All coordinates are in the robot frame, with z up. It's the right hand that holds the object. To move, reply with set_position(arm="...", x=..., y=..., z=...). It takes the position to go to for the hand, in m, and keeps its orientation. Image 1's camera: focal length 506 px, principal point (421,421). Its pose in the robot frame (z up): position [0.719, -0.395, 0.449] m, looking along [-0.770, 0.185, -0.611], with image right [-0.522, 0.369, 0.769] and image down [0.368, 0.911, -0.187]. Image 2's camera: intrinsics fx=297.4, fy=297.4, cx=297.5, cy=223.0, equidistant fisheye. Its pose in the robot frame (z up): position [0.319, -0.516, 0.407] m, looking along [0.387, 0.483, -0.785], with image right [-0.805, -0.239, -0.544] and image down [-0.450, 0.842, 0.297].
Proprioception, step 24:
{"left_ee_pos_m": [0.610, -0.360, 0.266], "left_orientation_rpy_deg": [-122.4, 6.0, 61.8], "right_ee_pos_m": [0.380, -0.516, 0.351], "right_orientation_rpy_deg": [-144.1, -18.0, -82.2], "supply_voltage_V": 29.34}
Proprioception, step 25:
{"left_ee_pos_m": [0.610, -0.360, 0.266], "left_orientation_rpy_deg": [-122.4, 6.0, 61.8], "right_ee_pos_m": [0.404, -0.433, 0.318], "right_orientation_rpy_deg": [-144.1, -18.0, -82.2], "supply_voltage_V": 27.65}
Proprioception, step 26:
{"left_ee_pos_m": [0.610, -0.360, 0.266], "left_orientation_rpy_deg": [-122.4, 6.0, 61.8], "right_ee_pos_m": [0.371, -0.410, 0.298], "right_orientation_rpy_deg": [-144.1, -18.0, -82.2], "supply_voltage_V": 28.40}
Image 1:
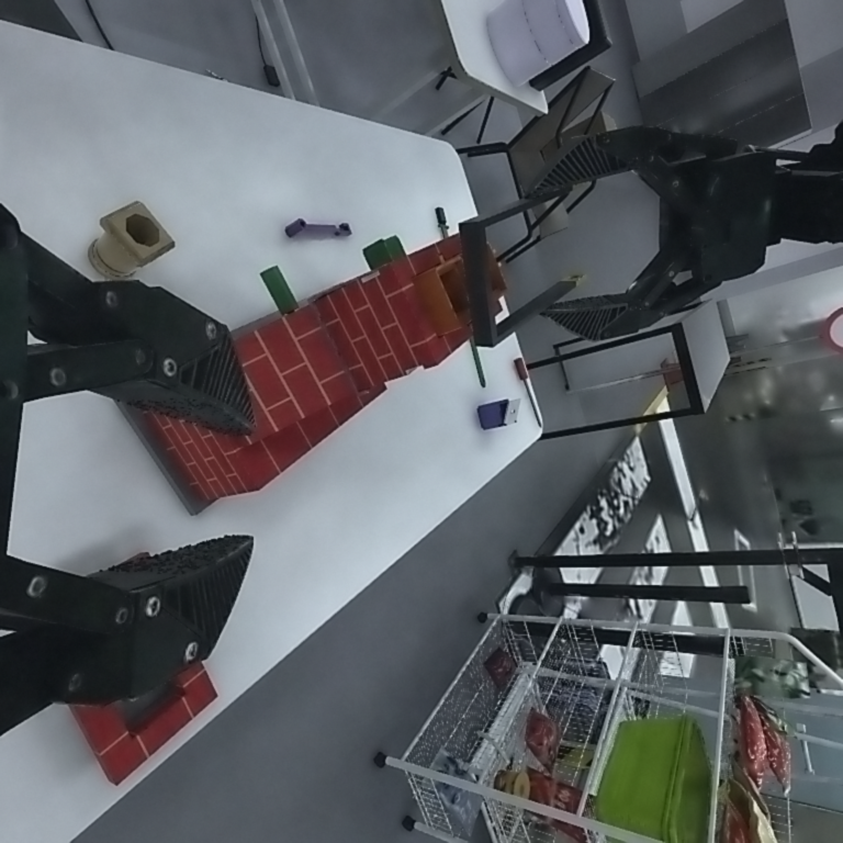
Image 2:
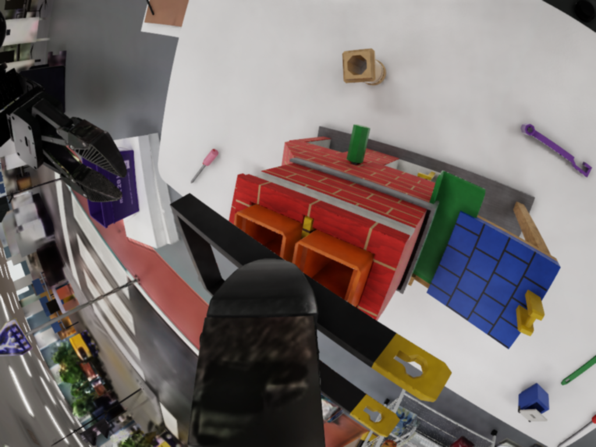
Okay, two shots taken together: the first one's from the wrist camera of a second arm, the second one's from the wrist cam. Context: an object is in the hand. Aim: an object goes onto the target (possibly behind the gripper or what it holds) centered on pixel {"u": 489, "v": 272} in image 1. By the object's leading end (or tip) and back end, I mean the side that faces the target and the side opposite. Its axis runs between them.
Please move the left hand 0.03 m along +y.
set_position(arm="left", x=0.610, y=-0.330, z=0.266)

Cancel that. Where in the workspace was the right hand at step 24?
[0.380, -0.516, 0.351]

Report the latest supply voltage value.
28.40 V
